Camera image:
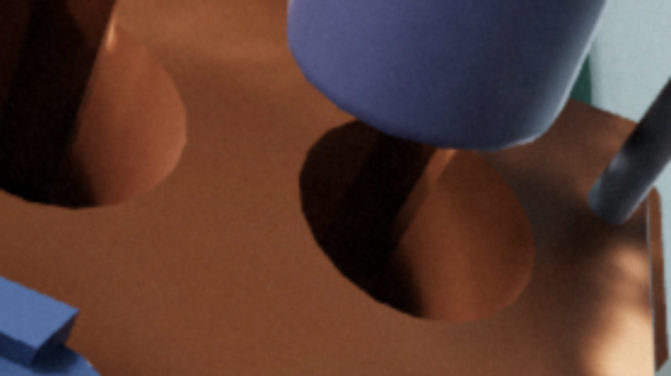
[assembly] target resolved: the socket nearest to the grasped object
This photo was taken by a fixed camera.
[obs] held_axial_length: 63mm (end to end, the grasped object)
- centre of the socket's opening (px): (420, 203)
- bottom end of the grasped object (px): (421, 70)
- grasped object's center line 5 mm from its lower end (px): (436, 29)
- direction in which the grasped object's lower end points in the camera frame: [-0.34, 0.69, 0.64]
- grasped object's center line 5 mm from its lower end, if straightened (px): (440, 36)
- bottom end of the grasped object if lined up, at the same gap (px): (495, 77)
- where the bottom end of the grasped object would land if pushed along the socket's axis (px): (349, 199)

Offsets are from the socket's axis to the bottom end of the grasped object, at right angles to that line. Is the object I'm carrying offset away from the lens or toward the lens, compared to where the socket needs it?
It's offset toward the lens.

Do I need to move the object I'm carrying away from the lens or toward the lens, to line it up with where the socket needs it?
I need to move it away from the lens.

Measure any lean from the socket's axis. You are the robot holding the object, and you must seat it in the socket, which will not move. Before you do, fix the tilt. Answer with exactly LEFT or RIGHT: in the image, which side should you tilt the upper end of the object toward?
RIGHT

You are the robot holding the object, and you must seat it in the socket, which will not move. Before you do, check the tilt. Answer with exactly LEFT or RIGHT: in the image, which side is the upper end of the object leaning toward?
LEFT

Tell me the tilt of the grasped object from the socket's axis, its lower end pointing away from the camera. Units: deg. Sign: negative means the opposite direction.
-9
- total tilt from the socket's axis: 12 deg
